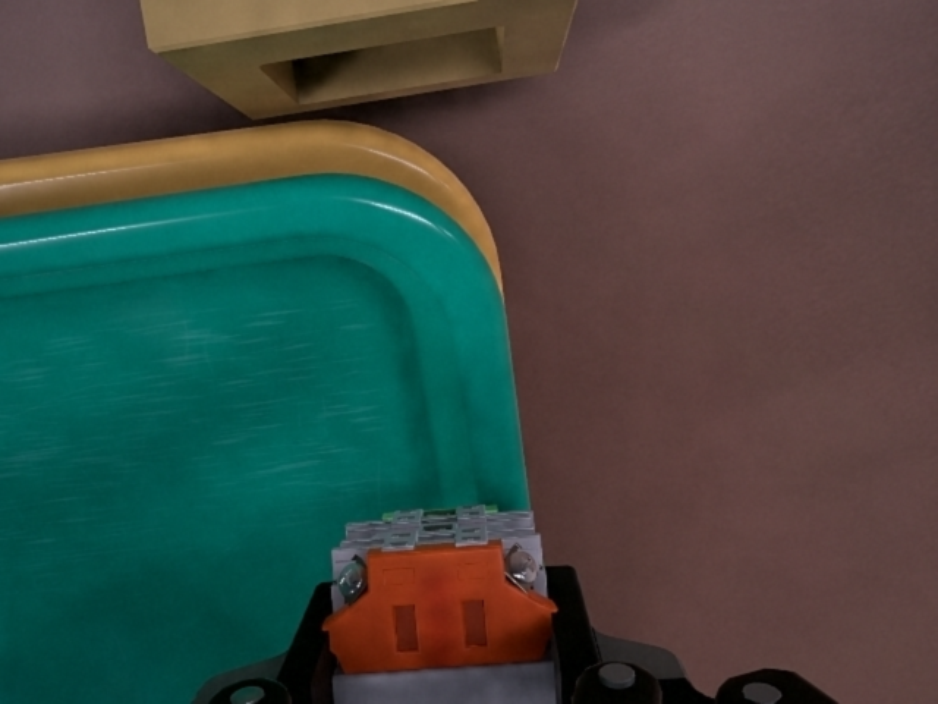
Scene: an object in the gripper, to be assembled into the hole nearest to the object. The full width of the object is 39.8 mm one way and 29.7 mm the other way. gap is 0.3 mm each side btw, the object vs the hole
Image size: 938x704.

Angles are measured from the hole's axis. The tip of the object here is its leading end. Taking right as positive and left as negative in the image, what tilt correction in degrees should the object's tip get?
-4°
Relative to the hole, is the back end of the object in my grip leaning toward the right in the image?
No
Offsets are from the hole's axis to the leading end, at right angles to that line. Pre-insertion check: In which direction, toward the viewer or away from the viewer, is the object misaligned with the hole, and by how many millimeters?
Toward the viewer, 1.6 mm
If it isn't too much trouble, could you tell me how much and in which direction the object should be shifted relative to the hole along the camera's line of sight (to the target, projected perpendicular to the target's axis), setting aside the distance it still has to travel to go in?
1.6 mm away from the camera
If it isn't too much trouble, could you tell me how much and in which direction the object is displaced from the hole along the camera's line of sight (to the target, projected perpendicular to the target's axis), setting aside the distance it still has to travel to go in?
1.6 mm toward the camera
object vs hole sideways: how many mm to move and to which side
4.1 mm, right
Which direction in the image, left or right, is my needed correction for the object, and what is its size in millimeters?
Right, 4.1 mm
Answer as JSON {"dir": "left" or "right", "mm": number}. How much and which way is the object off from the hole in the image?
{"dir": "left", "mm": 4.1}
